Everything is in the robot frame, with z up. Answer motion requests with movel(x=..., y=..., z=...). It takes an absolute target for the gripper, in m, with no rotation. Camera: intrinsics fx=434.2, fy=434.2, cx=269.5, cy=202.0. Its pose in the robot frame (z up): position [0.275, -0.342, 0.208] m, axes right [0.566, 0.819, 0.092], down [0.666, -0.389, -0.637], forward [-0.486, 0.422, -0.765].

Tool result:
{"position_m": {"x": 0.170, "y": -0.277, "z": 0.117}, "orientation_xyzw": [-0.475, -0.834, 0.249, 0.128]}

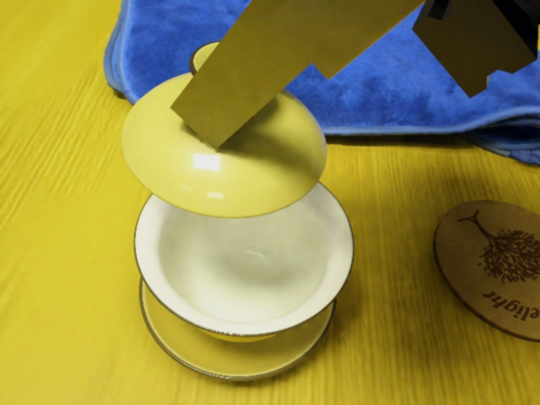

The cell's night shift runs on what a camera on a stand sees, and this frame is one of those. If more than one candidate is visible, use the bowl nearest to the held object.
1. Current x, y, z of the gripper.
{"x": 0.170, "y": -0.277, "z": 0.117}
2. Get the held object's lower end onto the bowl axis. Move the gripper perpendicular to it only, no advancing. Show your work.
Now at {"x": 0.170, "y": -0.277, "z": 0.117}
Move by {"x": 0.018, "y": -0.001, "z": 0.000}
x: 0.170 + 0.018 = 0.188
y: -0.277 - 0.001 = -0.278
z: 0.117 + 0.000 = 0.117
Answer: movel(x=0.188, y=-0.278, z=0.117)
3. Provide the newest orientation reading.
[-0.475, -0.834, 0.249, 0.128]
